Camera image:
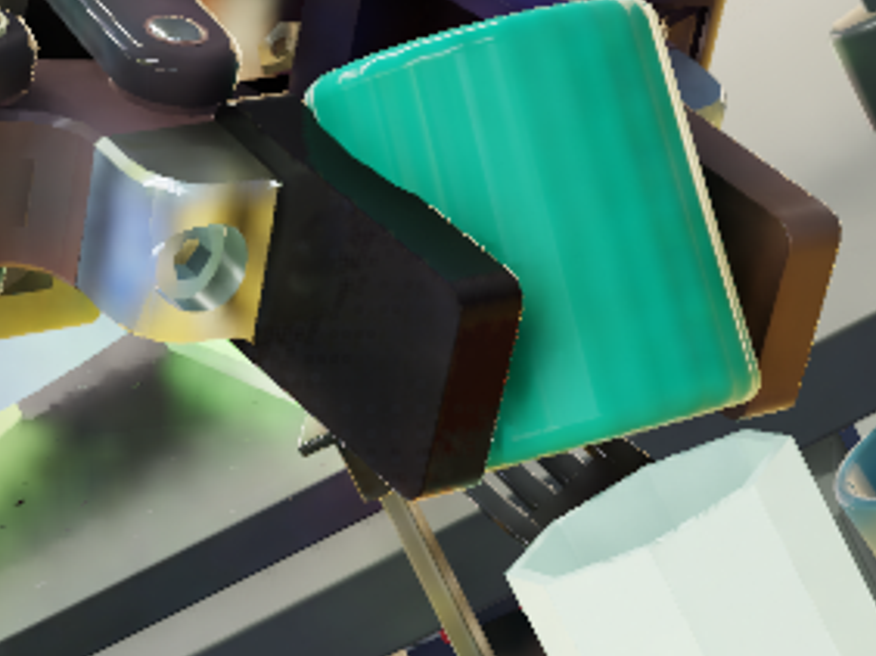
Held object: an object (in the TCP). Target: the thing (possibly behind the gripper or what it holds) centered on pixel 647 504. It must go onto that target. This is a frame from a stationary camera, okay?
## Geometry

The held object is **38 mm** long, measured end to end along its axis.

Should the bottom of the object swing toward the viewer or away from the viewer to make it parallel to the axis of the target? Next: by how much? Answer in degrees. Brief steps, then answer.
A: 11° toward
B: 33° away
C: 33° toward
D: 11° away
If it were straight, the object would be seen about 78° from end-on
It's seen about 89° from end-on
Its tail end leans 89 - 78 = 11° away from the viewer, so its bottom points toward the viewer
Answer: D

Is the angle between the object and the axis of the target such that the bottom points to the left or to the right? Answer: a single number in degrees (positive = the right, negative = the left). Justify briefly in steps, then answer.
Bottom at [583, 444]
30 mm back along its center line: [499, 128]
If it were straight, that would be at [434, 155]
The difference has a component of 70.2 px to the right
At about 11.01 px/mm, that's 70.2 / 11.01 = 6.4 mm
Its tail end leans asin(6.4 / 30) = 12° that way, so its bottom points to the left
Answer: -12

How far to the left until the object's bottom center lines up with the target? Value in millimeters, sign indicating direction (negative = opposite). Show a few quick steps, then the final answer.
Bottom at [583, 444], target at [647, 504]
Gap along the axis ≈ 7.3 mm
Pushed straight on, it lands at [618, 513]
Its miss has a component of 29.4 px to the left
Scale that way ≈ 10.87 px/mm
Offset = 29.4 / 10.87 = 2.7 mm
Answer: -2.7

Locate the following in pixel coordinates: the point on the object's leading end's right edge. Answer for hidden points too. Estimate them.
[764, 396]

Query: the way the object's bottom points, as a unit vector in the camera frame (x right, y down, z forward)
[0.26, 0.97, 0.02]
